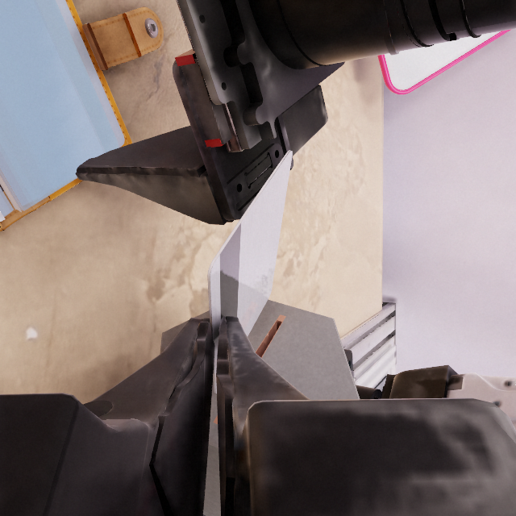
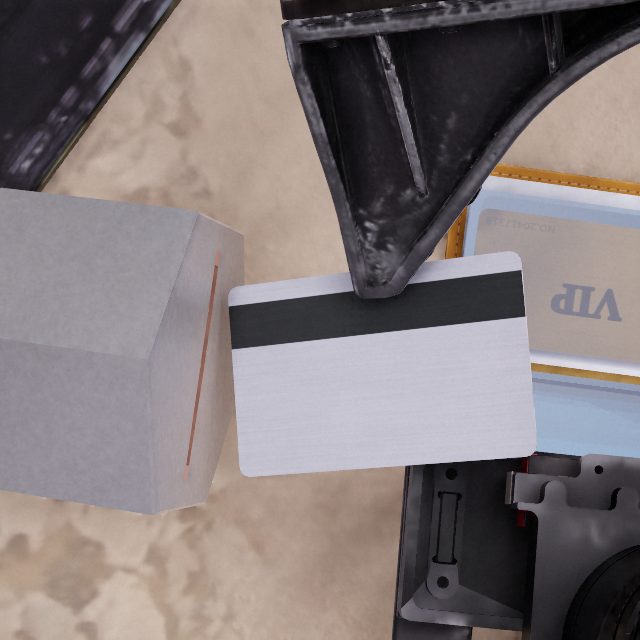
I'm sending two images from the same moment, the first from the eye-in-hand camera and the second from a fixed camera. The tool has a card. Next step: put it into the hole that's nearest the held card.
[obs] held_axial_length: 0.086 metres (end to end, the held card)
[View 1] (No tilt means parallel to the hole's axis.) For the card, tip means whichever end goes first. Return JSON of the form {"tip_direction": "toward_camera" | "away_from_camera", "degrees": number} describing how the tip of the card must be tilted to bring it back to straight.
{"tip_direction": "toward_camera", "degrees": 16}
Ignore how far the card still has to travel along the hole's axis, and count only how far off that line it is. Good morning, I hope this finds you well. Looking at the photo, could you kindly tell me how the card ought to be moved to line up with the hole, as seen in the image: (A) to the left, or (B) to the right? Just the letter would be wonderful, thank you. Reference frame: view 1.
B
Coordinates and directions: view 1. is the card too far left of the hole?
yes
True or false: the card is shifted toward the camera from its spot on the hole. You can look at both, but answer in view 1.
False
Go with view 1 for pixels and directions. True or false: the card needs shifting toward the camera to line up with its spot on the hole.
True
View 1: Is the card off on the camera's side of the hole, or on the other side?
the other side
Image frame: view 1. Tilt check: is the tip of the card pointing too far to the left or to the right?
left
